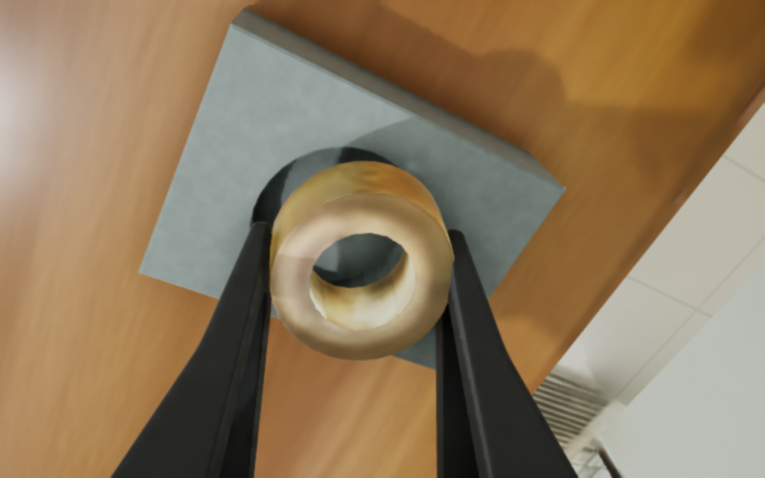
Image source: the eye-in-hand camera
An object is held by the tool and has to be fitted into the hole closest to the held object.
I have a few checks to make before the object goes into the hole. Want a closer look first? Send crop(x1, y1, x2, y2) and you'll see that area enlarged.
crop(150, 70, 540, 460)
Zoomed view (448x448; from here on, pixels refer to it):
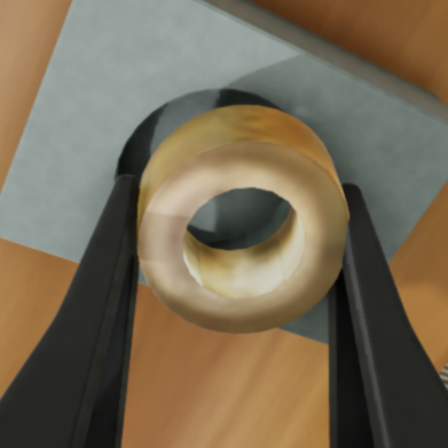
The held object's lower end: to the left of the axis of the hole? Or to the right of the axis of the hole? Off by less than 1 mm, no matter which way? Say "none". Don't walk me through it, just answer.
Right
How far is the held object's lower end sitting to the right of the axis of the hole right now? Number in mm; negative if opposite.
5.1
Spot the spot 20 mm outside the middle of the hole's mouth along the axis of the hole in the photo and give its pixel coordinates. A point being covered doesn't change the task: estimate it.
(215, 227)
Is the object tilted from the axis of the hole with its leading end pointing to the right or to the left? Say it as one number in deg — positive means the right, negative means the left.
4
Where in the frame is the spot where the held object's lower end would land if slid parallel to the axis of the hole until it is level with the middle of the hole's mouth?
(231, 173)
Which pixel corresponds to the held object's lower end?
(235, 201)
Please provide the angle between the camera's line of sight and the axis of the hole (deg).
28°
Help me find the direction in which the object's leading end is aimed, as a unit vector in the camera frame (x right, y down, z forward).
[-0.04, -0.49, 0.87]
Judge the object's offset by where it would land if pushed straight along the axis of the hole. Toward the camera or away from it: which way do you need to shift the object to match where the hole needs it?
Away
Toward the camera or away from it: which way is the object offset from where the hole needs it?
Toward
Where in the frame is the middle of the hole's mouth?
(211, 183)
